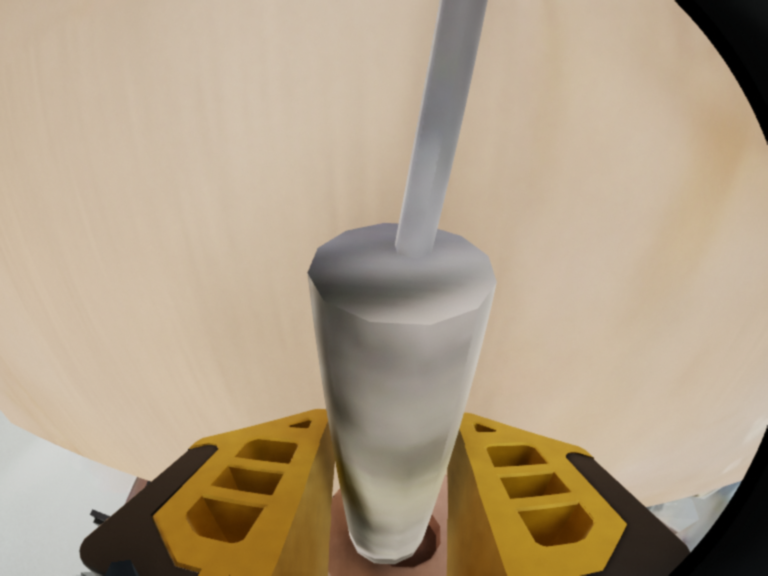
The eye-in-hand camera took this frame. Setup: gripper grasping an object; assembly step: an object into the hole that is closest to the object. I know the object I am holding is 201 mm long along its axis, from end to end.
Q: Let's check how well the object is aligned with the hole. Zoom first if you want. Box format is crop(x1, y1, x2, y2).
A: crop(210, 296, 490, 576)
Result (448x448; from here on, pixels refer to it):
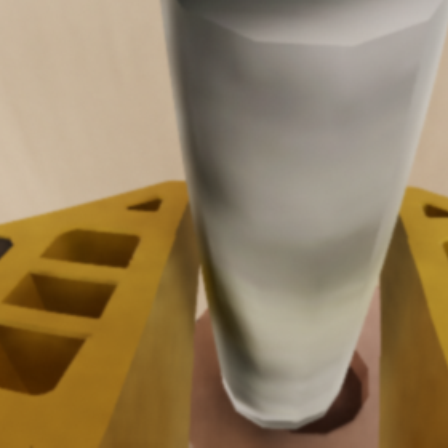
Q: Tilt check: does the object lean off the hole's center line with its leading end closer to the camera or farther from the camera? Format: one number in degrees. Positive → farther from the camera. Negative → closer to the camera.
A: 1.1
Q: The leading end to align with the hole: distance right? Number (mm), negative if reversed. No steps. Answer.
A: 6.6
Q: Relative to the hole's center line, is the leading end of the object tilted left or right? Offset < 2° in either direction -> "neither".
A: neither
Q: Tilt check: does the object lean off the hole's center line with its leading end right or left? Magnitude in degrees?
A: left, 0.8°
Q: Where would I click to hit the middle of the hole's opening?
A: [310, 381]
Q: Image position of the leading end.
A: [282, 376]
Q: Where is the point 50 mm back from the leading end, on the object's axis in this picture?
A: [293, 285]
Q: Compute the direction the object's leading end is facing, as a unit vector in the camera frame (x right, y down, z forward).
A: [-0.03, 0.81, 0.58]
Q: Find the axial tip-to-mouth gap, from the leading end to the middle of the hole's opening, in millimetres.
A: 2.2 mm
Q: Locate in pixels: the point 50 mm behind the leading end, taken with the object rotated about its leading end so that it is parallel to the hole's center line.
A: [290, 280]
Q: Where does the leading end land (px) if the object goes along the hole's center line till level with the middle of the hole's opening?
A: [282, 379]
